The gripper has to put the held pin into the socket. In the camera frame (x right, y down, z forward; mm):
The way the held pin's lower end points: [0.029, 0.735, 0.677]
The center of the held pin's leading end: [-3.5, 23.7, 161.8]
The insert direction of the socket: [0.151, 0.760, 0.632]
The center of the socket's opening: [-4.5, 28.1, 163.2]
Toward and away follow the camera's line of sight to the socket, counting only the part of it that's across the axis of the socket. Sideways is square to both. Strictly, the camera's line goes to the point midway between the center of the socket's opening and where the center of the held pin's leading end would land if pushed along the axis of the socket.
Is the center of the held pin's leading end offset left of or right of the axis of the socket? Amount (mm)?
right, 2.0 mm
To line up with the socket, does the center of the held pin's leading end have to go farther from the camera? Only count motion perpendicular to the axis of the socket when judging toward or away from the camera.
no
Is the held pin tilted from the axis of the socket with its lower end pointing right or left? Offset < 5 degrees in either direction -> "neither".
left
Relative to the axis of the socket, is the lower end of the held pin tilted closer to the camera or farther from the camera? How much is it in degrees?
farther, 4.3 degrees
